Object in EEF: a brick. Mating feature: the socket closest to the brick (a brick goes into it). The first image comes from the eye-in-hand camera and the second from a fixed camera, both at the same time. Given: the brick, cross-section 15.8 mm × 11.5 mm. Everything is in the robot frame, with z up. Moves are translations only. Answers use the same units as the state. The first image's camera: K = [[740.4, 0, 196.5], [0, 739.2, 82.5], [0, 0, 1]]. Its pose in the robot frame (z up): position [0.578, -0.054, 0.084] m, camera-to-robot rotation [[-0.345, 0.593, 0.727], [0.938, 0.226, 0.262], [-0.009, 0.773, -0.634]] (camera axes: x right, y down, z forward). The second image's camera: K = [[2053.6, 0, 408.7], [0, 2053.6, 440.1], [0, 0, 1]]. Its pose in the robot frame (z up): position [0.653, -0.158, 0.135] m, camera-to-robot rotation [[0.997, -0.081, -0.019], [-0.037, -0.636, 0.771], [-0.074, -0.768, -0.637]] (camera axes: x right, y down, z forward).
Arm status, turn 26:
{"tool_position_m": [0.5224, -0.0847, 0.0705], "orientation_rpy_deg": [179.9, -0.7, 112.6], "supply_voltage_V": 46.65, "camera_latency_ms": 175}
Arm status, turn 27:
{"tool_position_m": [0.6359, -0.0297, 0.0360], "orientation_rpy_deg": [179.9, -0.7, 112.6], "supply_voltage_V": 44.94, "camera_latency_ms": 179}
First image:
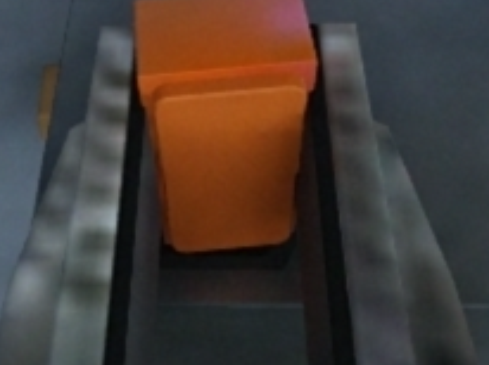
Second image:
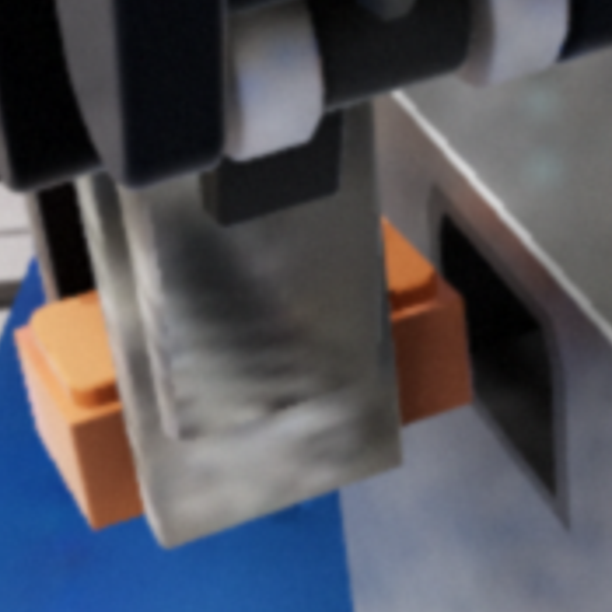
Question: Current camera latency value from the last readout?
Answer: 179 ms

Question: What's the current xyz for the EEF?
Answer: [0.6359, -0.0297, 0.0360]

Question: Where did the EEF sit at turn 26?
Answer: [0.5224, -0.0847, 0.0705]
